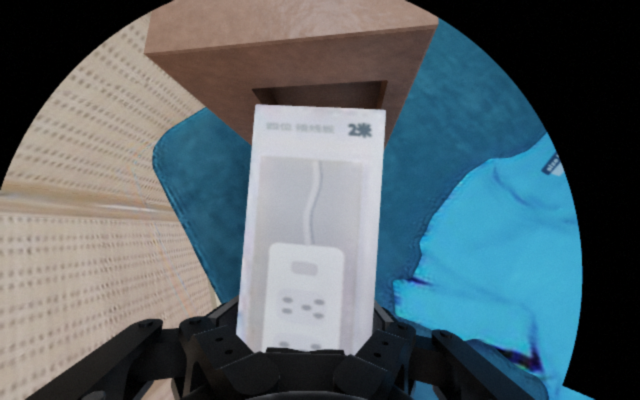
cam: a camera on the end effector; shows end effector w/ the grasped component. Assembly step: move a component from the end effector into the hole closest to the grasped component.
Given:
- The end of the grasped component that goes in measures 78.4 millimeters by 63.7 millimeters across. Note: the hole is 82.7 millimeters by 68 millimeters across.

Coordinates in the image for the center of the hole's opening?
(323, 116)
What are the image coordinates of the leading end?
(322, 127)
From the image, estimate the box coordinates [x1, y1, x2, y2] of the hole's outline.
[250, 80, 388, 137]
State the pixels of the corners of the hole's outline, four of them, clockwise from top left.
(250, 88), (388, 80), (374, 136), (285, 137)
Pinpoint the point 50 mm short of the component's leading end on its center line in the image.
(316, 193)
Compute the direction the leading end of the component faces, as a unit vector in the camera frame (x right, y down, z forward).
[0.08, -1.00, 0.03]
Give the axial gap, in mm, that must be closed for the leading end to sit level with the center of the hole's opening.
9 mm
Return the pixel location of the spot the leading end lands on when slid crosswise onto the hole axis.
(322, 128)
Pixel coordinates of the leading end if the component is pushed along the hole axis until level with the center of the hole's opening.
(322, 115)
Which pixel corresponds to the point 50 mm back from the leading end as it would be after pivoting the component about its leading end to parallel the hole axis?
(318, 193)
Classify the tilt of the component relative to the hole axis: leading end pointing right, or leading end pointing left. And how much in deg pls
right, 1 degree
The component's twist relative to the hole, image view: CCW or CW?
CW
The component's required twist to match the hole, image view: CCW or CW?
CCW
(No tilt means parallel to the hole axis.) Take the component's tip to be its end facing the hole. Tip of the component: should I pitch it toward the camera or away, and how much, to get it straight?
Away, 6°
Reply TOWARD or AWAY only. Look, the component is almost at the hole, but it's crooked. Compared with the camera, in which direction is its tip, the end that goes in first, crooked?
TOWARD
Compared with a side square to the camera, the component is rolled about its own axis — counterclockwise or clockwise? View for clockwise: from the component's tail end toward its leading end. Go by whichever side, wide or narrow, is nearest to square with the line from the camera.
counterclockwise
